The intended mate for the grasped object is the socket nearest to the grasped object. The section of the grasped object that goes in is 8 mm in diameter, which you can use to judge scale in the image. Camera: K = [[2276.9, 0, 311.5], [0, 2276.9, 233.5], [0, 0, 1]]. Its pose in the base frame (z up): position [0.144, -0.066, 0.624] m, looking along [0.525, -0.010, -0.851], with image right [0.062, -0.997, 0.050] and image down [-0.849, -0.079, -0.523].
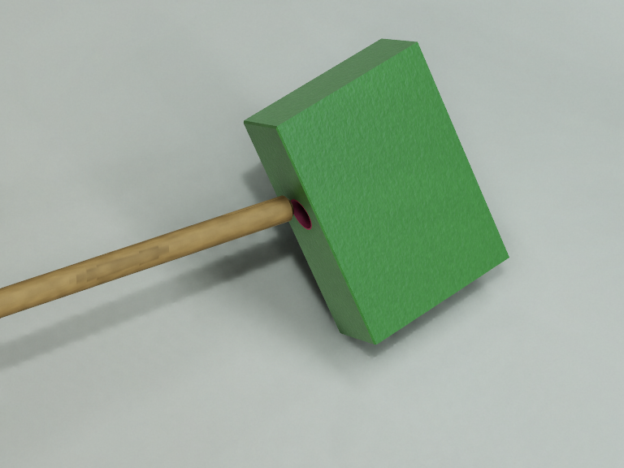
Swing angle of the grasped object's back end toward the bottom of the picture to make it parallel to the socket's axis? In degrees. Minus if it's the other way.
12
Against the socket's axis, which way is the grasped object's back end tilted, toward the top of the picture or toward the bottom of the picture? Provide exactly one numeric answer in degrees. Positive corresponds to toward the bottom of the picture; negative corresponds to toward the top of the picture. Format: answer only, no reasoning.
-12
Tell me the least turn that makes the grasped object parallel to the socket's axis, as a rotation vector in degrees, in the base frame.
[-7, -6, 9]
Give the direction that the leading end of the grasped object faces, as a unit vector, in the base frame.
[0.52, -0.83, -0.17]
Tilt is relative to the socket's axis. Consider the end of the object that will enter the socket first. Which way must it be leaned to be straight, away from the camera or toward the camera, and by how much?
Toward the camera, 5°
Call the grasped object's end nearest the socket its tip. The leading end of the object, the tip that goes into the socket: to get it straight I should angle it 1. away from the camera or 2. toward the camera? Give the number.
2
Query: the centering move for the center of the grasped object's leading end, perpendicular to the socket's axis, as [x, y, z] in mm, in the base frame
[-2.9, -2.5, -0.5]
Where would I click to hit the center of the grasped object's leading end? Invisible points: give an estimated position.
x=289, y=207
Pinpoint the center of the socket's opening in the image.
x=301, y=214
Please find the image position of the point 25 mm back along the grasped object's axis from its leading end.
x=215, y=231
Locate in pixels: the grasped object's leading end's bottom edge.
x=294, y=219
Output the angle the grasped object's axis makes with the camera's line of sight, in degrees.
65
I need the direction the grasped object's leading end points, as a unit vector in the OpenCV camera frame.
[0.86, -0.29, 0.43]
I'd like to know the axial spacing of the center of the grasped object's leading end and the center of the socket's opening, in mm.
2
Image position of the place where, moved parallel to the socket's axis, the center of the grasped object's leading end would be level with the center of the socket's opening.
x=293, y=204
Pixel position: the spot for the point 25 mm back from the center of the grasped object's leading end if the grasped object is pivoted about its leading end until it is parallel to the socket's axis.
x=221, y=249
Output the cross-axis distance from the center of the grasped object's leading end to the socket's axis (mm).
4
